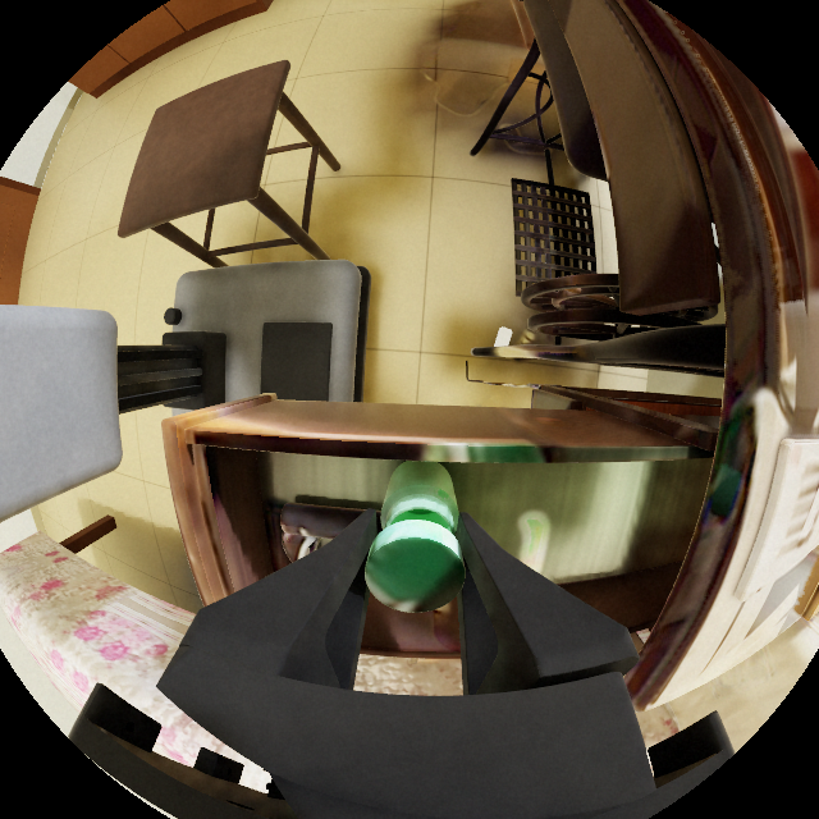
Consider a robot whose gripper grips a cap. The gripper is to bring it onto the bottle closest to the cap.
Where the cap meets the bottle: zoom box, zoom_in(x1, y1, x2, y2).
zoom_in(340, 460, 490, 610)
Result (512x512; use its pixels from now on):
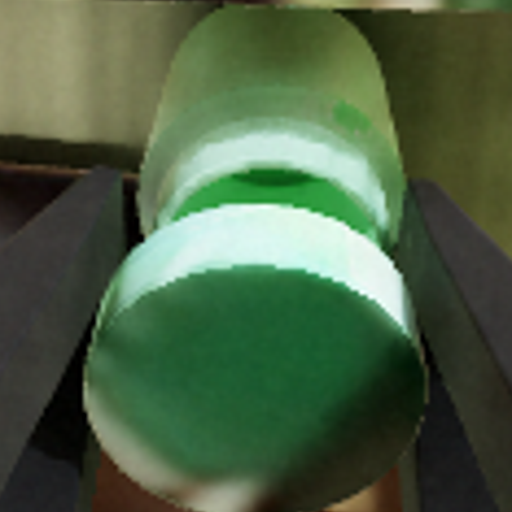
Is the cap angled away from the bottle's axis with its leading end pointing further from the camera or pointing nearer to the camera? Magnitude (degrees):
further, 0.1°
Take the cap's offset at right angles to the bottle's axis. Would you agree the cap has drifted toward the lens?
No
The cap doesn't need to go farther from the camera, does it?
No, it doesn't.
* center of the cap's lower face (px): (257, 335)
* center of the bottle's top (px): (269, 266)
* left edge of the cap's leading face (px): (99, 327)
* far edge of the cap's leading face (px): (252, 450)
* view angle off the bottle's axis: 31.5°
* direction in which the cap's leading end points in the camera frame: [0.03, -0.15, 0.99]
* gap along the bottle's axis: 9.4 mm
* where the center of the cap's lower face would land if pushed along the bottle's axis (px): (259, 283)
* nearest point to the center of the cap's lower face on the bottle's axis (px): (267, 317)
